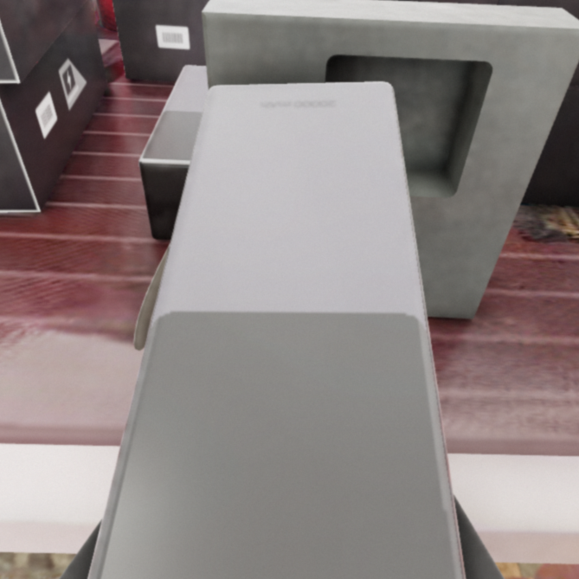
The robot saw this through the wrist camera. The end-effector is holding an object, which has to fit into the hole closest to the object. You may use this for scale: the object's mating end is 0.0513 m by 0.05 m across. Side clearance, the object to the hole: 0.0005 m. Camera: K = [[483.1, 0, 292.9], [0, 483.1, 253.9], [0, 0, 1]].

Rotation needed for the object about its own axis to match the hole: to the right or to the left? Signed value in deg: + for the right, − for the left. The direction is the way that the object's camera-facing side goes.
4.1
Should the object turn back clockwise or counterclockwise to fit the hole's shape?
clockwise
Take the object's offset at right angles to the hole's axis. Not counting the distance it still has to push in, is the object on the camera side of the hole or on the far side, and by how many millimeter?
On the camera side, 8.8 mm.
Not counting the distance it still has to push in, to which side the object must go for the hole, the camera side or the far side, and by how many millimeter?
To the far side, 8.8 mm.
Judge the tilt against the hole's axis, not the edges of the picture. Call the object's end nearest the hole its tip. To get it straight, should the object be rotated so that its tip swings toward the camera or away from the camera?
Away from the camera
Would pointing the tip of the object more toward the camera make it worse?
Yes
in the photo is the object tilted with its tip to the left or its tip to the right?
right
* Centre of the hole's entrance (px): (397, 133)
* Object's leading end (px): (302, 149)
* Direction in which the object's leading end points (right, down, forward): [0.04, -0.80, 0.60]
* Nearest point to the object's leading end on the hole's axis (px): (404, 161)
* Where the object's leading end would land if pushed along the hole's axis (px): (304, 122)
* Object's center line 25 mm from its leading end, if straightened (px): (299, 194)
